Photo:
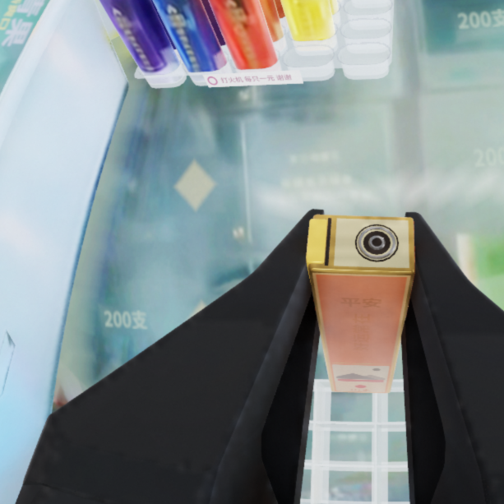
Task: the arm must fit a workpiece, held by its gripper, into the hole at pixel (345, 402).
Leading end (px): [361, 375]
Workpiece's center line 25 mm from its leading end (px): [361, 349]

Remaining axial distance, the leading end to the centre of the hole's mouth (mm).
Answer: Unclear from nearly end-on: about 2 to 21 mm. A look from the side would settle it.
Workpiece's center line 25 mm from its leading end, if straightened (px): [348, 358]
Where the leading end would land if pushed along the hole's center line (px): [365, 381]

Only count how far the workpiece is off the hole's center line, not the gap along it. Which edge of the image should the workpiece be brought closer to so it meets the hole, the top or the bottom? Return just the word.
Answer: bottom

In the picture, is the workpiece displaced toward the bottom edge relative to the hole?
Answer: No

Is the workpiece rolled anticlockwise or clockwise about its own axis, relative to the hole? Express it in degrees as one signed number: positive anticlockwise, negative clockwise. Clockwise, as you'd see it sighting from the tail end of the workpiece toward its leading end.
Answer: -1.0

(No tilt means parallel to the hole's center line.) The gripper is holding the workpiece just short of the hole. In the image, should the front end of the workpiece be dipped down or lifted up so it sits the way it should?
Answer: up

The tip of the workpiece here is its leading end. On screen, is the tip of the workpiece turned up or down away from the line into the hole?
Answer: down

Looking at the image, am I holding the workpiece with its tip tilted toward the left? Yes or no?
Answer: Yes

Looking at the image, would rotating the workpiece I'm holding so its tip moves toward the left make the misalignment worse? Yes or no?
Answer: Yes
